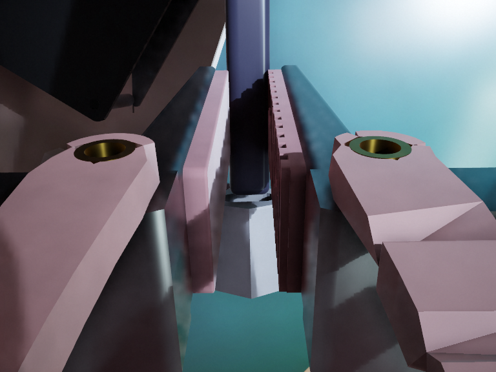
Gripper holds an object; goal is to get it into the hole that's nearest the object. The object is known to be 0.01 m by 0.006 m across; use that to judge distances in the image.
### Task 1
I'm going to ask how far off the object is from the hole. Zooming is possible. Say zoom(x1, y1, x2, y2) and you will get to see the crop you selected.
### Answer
zoom(160, 60, 370, 270)
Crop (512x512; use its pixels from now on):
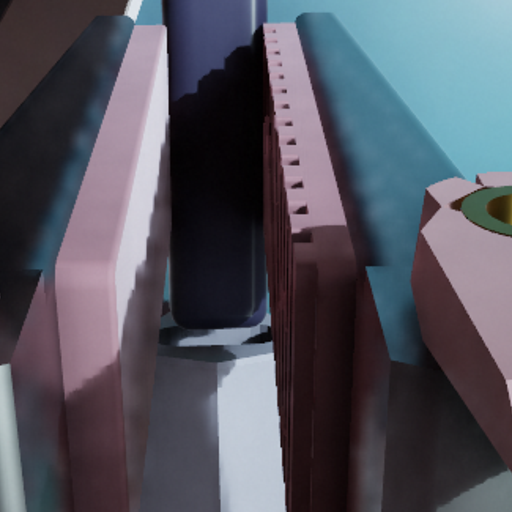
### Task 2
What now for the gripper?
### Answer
Tilt the object's rear end 5° away from the camera, pivoting on its leading end. Twist it 5° clockwise, as seen from its rear end. Move the object 2.3 mm away from the camera. Then slide it straight in.
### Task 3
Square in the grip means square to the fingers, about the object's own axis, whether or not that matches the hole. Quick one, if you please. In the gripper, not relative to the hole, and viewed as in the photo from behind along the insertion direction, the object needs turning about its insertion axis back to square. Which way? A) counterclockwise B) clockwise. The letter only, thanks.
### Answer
B
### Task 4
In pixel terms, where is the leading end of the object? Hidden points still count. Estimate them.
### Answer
[218, 325]
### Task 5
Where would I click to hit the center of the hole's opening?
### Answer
[215, 334]
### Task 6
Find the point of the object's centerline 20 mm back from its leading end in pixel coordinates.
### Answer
[215, 133]
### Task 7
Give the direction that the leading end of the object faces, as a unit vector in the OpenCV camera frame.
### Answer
[0.01, 0.96, 0.29]
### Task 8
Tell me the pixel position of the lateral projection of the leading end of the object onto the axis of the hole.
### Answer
[215, 320]
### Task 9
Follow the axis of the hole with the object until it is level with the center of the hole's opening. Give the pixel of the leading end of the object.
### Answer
[218, 339]
